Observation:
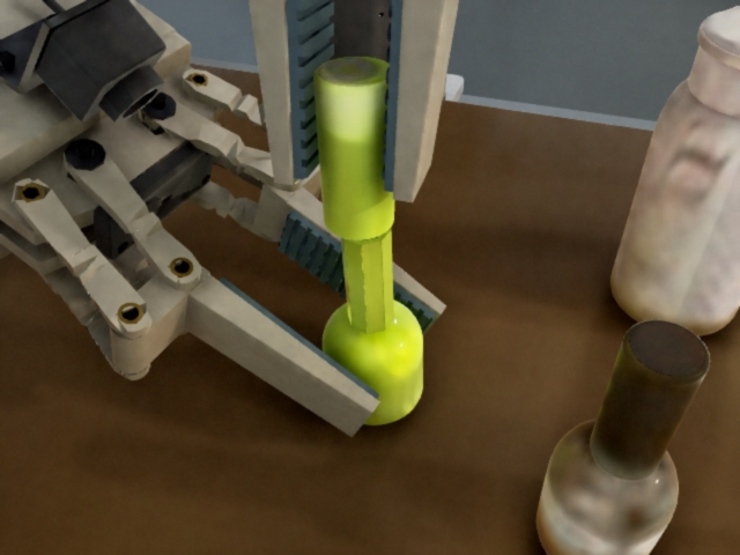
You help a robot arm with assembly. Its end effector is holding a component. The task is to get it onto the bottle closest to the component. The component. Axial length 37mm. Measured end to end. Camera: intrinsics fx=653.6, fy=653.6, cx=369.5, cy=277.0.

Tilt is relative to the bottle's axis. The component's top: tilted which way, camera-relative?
Away from the camera.

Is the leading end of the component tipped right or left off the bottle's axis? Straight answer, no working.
left

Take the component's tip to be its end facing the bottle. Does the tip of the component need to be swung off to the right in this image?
Yes.

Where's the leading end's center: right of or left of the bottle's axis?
left

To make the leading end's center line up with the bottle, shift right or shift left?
right

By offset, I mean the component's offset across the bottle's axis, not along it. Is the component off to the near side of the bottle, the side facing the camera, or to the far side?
near
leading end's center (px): (359,221)
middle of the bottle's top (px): (365,227)
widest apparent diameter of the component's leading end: 70 px
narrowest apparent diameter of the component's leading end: 40 px
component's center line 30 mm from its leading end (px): (356,102)
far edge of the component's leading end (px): (357,201)
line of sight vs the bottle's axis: 51 degrees
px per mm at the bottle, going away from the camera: 2.5
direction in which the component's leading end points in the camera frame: [0.01, 0.77, 0.64]
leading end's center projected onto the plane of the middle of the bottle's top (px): (360,237)
